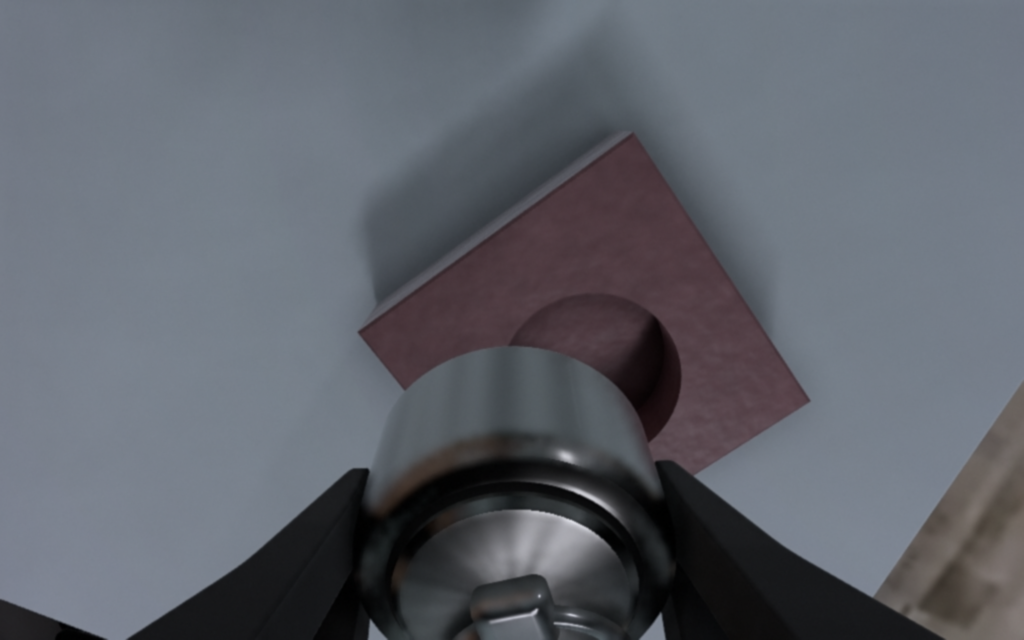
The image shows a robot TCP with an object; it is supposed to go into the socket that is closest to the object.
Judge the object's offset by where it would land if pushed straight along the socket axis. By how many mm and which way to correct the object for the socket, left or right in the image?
18 mm right
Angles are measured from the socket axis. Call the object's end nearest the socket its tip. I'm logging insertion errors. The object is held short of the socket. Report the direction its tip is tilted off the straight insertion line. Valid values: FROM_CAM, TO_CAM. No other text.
TO_CAM
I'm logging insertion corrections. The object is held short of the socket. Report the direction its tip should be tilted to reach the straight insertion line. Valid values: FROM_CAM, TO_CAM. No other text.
FROM_CAM
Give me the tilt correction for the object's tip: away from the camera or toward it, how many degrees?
Away from the camera, 9°
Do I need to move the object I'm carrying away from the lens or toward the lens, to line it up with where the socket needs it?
I need to move it away from the lens.
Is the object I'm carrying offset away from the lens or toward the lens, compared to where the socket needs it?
It's offset toward the lens.
